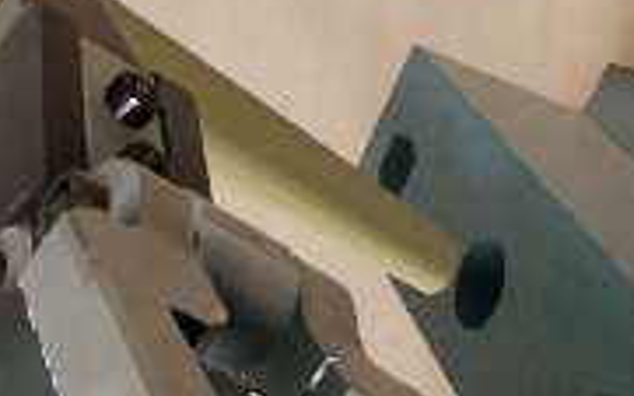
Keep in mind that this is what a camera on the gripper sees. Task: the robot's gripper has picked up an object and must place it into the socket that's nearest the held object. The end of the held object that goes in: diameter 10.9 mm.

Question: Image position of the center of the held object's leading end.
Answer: (437,263)
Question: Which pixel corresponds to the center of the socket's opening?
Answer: (479,282)
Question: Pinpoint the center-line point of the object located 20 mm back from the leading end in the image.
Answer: (333,200)
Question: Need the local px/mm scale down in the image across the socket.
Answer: 7.5
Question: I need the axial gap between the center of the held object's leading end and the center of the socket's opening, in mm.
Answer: 6
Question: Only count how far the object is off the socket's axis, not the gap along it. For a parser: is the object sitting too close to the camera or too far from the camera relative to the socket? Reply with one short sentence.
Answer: It is too far from the camera.
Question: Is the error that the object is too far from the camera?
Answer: Yes
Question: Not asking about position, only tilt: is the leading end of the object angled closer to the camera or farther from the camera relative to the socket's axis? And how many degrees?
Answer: 11° farther
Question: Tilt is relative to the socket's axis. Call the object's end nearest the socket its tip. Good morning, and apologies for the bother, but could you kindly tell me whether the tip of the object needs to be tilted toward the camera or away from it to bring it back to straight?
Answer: Toward
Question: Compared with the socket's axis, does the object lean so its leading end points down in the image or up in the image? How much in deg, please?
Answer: 8° down
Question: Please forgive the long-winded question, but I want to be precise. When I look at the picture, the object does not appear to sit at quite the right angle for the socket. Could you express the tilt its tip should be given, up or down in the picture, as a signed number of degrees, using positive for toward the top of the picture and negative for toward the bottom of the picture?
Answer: +8°
